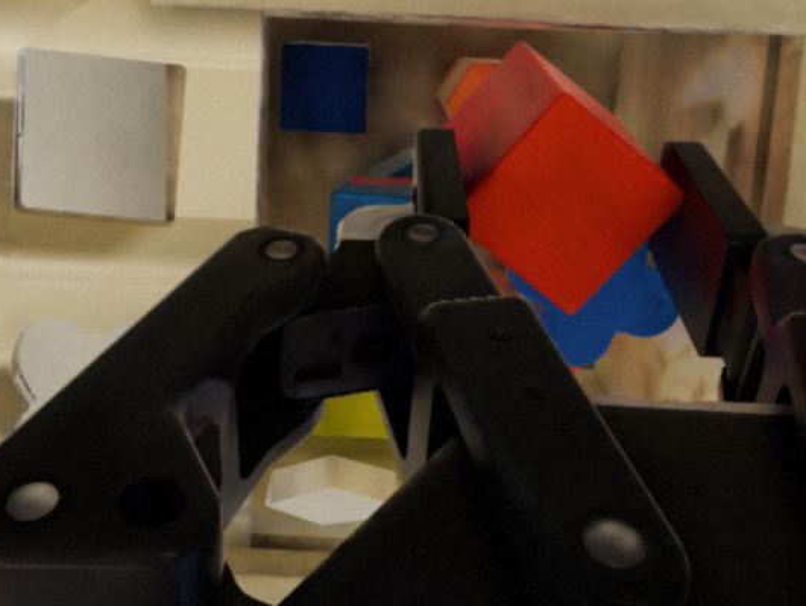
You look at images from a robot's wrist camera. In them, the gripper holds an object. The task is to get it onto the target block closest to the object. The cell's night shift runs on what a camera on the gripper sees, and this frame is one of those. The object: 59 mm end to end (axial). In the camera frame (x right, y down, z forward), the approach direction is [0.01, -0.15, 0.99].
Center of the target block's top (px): (495, 106)
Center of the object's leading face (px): (524, 126)
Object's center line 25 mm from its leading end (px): (541, 155)
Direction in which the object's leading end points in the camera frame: [0.02, -0.28, 0.96]
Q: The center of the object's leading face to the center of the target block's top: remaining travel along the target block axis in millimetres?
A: Unclear when looking along the axis: probably 31 to 58 mm. A side view would help.
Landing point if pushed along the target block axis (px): (494, 106)
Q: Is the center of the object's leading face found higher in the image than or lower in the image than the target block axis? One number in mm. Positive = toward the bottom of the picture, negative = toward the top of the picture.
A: -0.1
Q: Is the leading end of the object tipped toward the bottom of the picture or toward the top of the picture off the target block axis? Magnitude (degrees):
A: 7° up
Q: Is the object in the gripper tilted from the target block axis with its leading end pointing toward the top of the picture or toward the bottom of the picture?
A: Up
